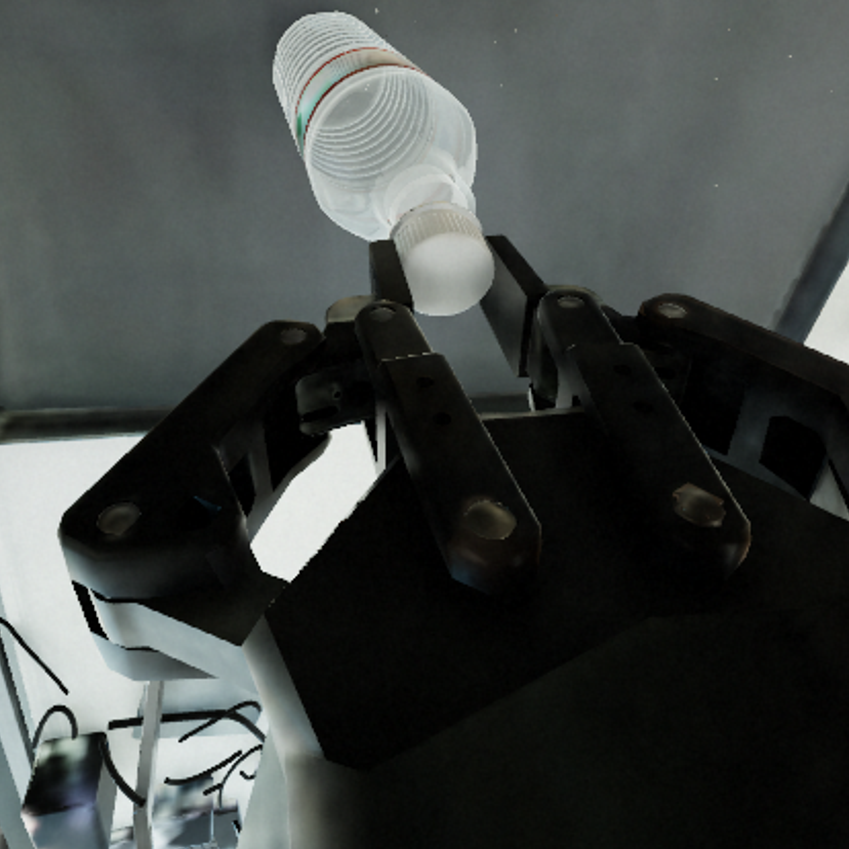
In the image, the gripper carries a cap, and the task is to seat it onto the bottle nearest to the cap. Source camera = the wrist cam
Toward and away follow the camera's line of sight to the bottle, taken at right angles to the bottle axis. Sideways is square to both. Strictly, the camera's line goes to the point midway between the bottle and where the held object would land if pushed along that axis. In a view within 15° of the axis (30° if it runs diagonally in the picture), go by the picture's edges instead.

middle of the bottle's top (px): x=431, y=217
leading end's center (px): x=434, y=245
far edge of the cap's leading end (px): x=456, y=279
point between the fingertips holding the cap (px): x=435, y=269
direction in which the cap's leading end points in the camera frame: [-0.09, -0.56, 0.83]
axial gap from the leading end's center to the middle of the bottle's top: 11.5 mm
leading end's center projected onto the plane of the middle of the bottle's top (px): x=422, y=226
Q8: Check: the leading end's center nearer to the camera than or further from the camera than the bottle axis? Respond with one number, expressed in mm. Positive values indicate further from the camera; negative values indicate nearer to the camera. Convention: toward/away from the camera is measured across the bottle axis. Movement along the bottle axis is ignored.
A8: 0.9
